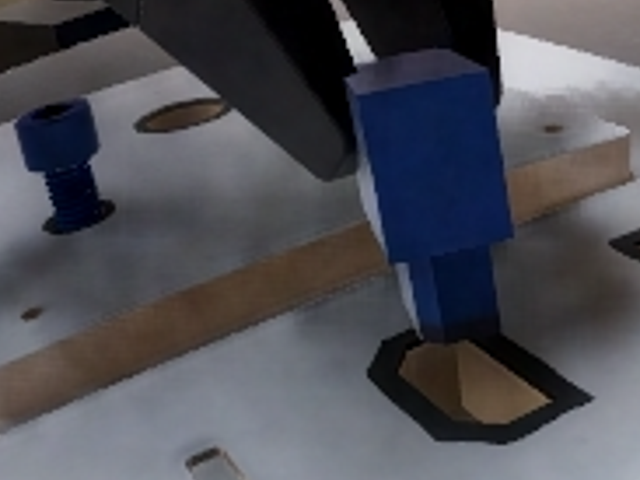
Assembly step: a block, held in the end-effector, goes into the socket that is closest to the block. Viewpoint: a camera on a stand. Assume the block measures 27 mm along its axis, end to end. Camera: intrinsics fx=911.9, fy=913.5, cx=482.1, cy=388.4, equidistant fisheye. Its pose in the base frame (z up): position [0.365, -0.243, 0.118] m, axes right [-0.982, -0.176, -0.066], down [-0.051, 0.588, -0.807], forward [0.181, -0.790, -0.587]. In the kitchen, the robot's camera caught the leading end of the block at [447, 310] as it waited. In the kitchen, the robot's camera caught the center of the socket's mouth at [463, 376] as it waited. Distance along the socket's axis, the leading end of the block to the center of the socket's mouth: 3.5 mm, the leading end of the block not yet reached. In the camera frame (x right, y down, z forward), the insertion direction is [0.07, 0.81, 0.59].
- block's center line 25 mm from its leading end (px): [408, 83]
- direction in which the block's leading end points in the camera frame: [0.14, 0.86, 0.48]
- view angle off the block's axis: 66°
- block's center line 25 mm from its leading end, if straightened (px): [425, 88]
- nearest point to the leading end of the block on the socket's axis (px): [461, 347]
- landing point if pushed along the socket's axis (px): [450, 337]

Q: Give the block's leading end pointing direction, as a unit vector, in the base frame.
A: [-0.09, 0.10, -0.99]

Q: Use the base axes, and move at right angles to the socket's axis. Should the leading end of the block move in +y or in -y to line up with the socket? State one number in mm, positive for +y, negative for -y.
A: +7

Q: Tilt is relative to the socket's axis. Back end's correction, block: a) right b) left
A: a

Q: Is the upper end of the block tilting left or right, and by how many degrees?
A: Left, 4 degrees

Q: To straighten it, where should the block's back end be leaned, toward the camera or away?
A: It should be leaned toward the camera.

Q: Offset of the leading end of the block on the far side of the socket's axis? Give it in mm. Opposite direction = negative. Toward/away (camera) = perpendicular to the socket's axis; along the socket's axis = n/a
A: +8

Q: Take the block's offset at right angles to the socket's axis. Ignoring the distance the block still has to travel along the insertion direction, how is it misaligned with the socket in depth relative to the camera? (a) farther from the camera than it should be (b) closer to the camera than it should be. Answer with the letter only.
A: a

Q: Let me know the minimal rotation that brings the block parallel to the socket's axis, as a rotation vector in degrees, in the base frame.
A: [-6, -5, 0]
